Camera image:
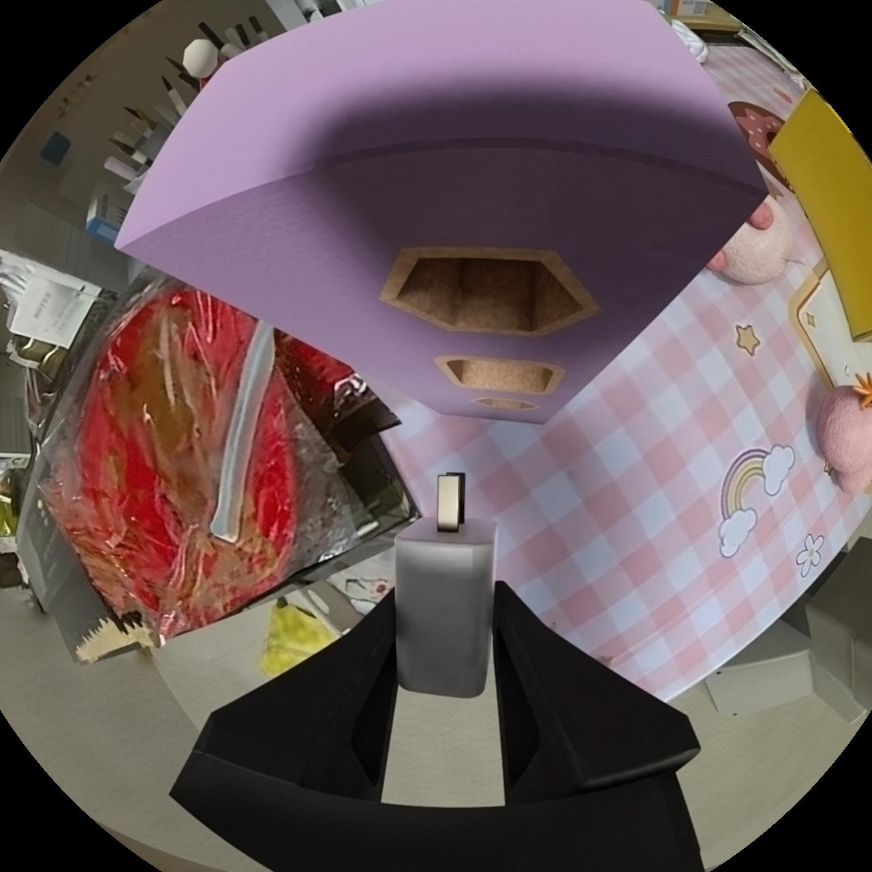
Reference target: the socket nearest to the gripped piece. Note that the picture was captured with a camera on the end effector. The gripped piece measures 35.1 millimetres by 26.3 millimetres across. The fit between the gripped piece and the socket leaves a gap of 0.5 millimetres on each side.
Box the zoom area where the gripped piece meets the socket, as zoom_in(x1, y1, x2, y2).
zoom_in(350, 280, 870, 800)
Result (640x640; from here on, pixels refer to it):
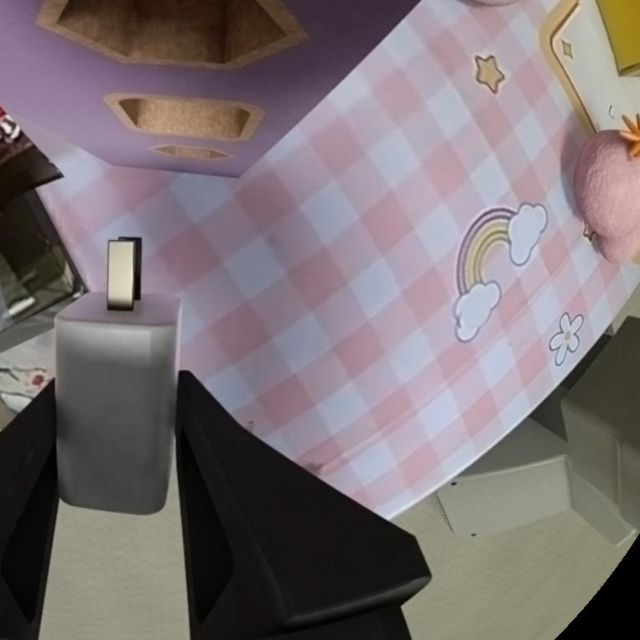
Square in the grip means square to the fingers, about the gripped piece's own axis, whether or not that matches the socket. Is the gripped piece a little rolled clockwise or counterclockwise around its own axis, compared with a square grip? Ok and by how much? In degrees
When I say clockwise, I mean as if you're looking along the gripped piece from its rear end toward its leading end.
9° counterclockwise
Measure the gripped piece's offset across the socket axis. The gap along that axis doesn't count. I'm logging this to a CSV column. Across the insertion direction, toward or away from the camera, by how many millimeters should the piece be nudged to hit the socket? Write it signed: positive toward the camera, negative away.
2.3
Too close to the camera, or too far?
Too far.
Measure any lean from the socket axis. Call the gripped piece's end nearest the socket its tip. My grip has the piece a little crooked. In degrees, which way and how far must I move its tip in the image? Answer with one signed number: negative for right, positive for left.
-6°
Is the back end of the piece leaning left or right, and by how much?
Right, 6°
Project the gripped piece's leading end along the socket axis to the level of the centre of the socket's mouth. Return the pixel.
(139, 118)
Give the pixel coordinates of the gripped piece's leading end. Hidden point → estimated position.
(126, 238)
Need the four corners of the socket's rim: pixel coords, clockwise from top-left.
(113, 96), (253, 108), (237, 139), (139, 130)
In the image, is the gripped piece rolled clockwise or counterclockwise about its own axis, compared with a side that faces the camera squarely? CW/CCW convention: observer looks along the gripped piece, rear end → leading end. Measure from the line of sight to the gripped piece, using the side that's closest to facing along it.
Counterclockwise
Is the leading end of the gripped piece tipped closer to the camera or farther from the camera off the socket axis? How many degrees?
1° farther
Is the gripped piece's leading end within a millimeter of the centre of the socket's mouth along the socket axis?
No
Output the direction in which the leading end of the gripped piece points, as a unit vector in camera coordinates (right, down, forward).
[0.01, -1.00, 0.05]
